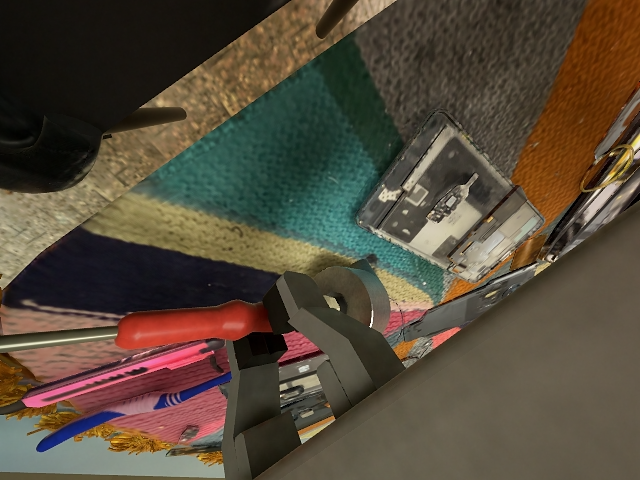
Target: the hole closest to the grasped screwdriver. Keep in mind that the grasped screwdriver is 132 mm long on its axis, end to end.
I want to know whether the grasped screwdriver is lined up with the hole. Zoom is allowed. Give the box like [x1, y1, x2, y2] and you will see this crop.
[290, 270, 390, 370]
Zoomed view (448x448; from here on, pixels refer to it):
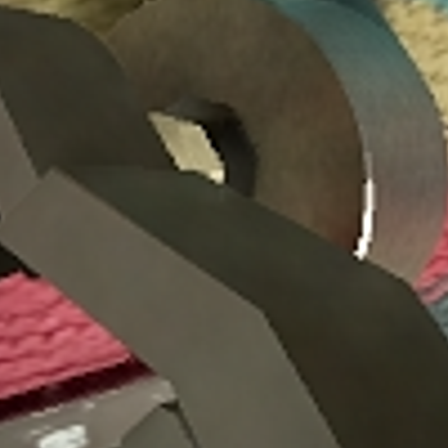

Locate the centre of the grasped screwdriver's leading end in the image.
(173, 177)

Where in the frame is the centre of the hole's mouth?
(198, 166)

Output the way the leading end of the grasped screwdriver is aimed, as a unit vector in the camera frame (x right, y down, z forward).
[0.58, 0.20, 0.79]

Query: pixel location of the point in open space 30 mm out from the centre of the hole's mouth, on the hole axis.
(44, 184)

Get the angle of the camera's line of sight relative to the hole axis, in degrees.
35

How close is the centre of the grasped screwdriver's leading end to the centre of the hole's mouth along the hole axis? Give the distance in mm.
5.8 mm

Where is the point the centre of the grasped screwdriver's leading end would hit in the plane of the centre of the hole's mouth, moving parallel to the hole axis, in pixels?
(198, 174)
